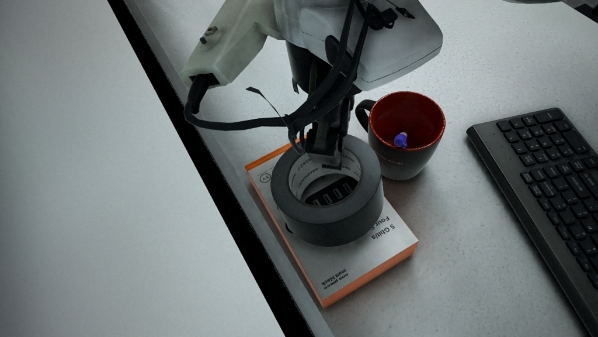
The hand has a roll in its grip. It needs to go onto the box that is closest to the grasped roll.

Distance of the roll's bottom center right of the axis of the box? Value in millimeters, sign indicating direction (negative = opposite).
+8.1
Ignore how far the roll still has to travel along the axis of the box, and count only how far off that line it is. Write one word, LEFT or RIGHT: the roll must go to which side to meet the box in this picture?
LEFT
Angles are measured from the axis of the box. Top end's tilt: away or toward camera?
away
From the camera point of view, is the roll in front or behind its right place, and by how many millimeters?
In front, 7.2 mm
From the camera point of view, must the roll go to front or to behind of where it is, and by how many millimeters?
To behind, 7.2 mm
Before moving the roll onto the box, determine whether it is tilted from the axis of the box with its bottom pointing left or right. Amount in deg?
8 degrees right
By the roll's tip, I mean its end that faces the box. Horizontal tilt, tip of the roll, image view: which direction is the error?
Right
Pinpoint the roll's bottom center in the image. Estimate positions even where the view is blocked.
x=331, y=200
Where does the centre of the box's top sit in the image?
x=325, y=200
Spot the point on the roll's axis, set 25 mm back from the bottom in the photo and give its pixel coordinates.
x=328, y=187
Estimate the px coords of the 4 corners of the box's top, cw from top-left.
x=243, y=165, x=327, y=122, x=419, y=241, x=321, y=301
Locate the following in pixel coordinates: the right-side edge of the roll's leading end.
x=383, y=193
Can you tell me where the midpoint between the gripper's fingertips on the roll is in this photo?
x=334, y=154
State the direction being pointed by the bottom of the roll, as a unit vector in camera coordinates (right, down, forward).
[0.23, 0.60, 0.77]
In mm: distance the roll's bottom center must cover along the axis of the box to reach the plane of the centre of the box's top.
Hard to tell at this size: roughly 7 to 54 mm. A closer look would help.
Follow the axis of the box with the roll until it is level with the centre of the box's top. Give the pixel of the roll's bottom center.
x=332, y=205
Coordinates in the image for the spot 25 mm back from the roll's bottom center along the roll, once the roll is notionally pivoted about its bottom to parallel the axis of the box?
x=331, y=190
